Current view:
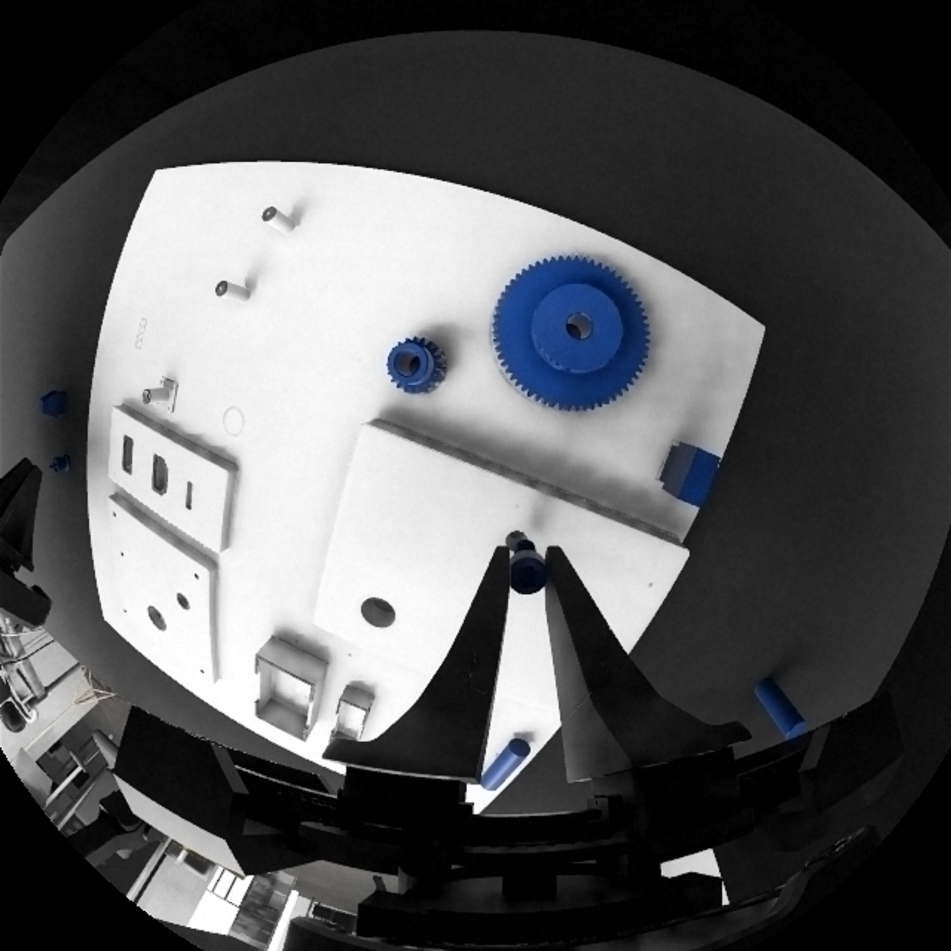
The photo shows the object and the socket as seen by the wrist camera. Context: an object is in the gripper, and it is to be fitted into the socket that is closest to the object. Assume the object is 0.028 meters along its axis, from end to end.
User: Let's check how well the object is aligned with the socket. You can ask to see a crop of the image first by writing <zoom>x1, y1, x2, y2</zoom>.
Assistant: <zoom>430, 470, 580, 620</zoom>
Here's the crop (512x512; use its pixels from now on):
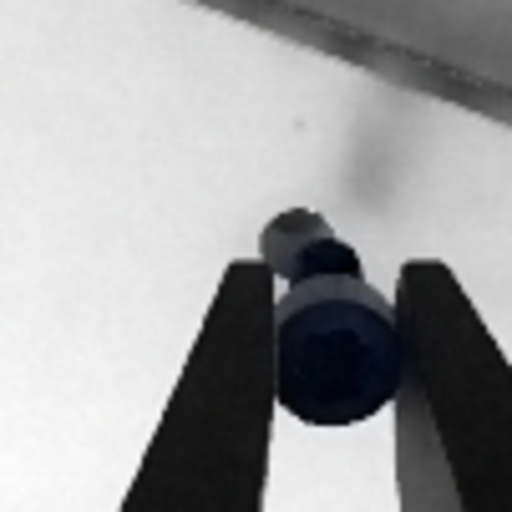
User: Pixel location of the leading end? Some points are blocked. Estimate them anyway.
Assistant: (325, 270)
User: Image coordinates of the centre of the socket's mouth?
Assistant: (298, 245)
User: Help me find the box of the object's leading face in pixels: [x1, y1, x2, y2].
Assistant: [288, 236, 361, 305]
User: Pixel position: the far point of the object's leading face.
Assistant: (328, 305)
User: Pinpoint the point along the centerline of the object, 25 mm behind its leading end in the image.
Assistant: (333, 352)
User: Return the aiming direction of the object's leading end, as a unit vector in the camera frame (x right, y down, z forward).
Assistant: [0.09, -0.12, 0.99]
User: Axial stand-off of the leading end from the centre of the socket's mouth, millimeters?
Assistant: 8 mm
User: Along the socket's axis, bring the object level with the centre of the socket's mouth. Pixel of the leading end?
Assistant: (321, 244)
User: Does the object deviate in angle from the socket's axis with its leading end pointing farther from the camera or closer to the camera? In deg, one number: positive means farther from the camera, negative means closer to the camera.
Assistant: 6
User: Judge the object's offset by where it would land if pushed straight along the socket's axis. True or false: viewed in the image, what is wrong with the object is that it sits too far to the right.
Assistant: True
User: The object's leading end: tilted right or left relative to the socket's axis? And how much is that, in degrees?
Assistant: 0°
